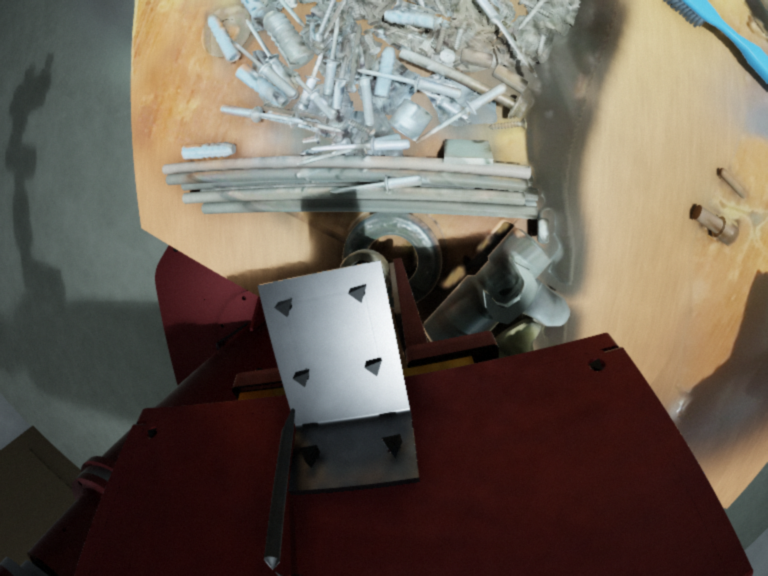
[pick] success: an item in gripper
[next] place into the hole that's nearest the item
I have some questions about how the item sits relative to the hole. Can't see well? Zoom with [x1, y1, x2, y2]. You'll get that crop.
[310, 170, 460, 320]
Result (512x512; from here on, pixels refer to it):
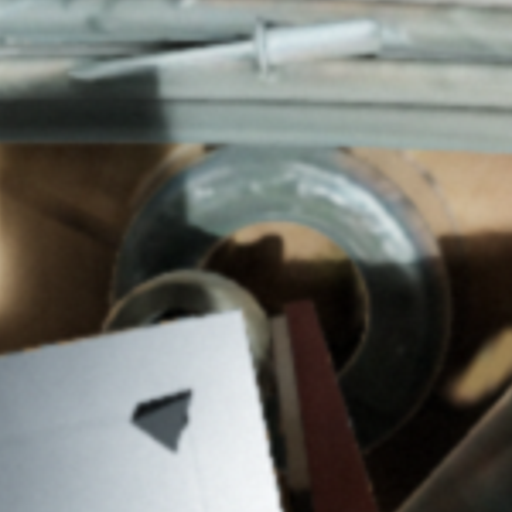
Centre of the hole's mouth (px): [275, 316]
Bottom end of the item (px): [190, 356]
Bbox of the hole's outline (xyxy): [165, 205, 386, 422]
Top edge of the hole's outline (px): [276, 204]
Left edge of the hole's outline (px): [164, 313]
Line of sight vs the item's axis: 12°
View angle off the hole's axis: 14°
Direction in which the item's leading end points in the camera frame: [0.14, -0.14, 0.98]

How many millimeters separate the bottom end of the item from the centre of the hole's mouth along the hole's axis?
Hard to tell from nearly end-on: roughly 7 to 28 mm. A side view would help.
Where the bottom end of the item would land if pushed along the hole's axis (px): [216, 318]

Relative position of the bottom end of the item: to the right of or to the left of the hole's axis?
Left

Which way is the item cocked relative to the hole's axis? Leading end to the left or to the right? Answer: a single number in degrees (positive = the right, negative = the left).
+1

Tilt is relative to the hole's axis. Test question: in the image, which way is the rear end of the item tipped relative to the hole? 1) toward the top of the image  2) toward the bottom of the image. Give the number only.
1
